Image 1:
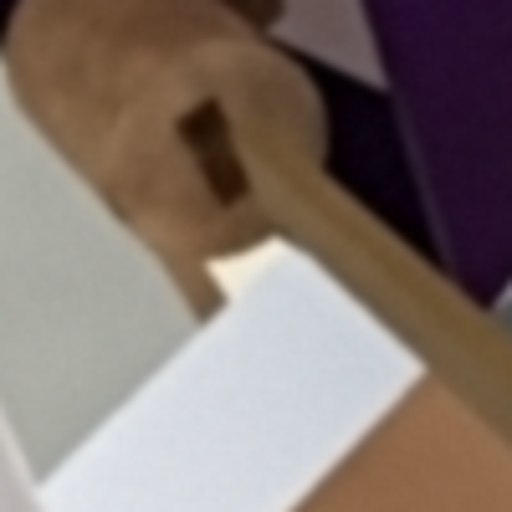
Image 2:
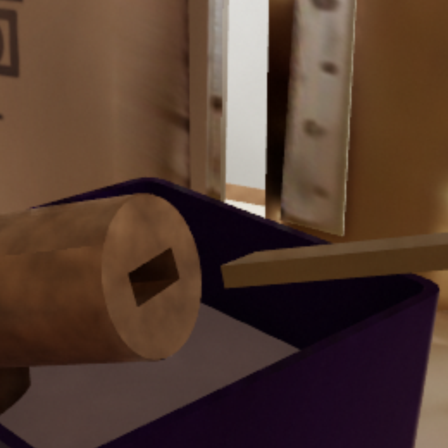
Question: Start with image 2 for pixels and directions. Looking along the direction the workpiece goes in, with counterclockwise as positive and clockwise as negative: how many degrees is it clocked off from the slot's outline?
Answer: -8°

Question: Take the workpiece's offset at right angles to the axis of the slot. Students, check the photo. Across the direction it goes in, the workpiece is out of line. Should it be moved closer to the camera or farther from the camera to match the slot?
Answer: Closer

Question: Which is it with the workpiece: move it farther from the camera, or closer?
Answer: Move it closer to the camera, 3 mm.
